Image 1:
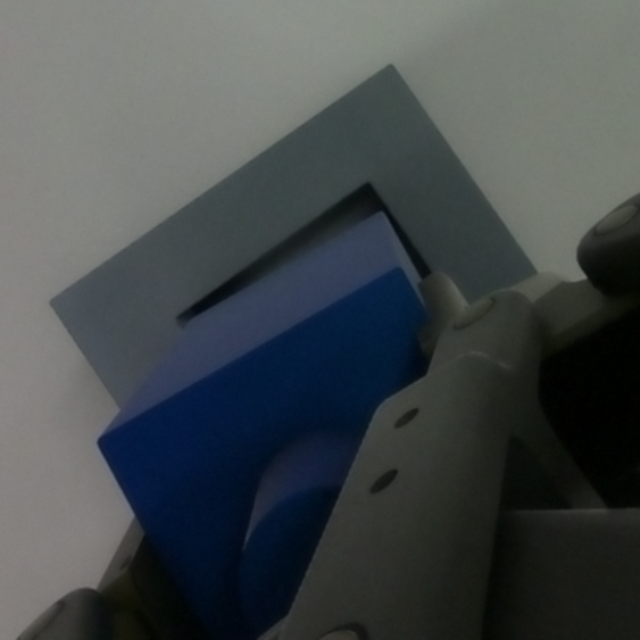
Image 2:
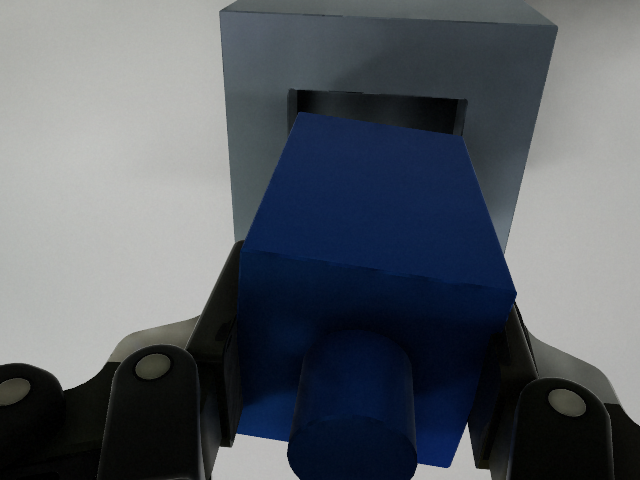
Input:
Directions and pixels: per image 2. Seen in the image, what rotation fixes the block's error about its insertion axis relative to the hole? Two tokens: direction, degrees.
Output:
anticlockwise 6

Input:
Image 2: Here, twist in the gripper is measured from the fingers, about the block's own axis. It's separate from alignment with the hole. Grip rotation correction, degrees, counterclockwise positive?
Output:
+6°

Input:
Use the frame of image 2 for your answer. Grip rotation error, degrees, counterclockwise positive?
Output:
-6°

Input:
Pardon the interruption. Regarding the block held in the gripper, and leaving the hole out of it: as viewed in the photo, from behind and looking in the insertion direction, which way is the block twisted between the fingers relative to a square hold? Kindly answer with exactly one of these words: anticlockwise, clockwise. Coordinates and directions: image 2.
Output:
clockwise
